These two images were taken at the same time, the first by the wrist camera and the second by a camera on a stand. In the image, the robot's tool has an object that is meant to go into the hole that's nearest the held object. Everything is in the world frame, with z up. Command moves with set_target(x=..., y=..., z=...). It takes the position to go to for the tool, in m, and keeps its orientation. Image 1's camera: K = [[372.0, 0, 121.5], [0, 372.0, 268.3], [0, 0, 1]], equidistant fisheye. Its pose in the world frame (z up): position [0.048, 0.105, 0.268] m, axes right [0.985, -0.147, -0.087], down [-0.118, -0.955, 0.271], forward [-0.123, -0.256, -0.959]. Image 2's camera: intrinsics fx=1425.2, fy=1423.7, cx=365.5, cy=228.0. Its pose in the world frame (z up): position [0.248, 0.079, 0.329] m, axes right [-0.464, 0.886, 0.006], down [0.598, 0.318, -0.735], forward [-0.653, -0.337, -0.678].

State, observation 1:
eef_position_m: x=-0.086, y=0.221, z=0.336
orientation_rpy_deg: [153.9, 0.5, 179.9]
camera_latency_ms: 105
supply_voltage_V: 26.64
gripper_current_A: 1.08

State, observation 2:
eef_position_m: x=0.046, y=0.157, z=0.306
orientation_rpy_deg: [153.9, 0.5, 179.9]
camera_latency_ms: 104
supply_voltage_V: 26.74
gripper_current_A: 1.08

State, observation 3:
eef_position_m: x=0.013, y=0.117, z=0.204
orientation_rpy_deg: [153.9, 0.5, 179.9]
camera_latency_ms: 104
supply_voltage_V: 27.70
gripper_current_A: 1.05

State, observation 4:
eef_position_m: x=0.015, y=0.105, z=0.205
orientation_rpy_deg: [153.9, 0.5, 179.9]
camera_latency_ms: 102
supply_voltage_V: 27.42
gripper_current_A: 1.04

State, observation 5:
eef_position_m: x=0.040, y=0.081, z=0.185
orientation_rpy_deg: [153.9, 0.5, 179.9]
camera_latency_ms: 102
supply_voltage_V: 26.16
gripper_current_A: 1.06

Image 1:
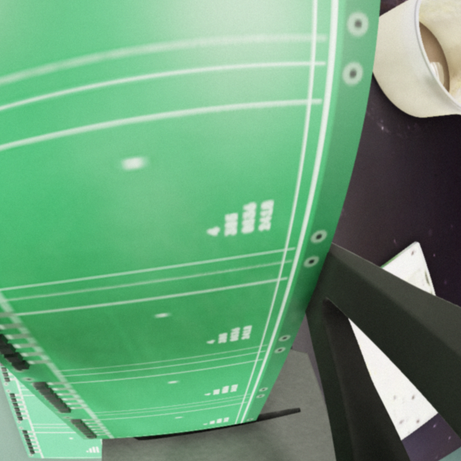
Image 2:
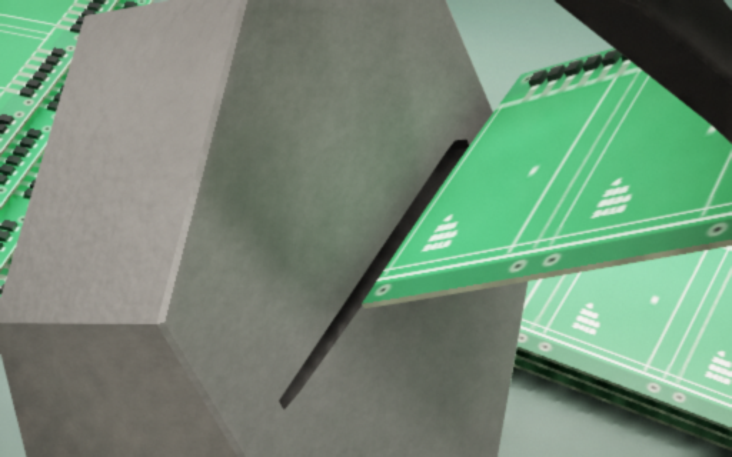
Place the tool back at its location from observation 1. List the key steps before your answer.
Now at x=0.040, y=0.081, z=0.185
Move by x=-0.126, y=0.140, z=0.151
x: 0.040 - 0.126 = -0.086
y: 0.081 + 0.140 = 0.221
z: 0.185 + 0.151 = 0.336
So: set_target(x=-0.086, y=0.221, z=0.336)
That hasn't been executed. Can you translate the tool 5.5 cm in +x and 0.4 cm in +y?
set_target(x=0.095, y=0.085, z=0.185)
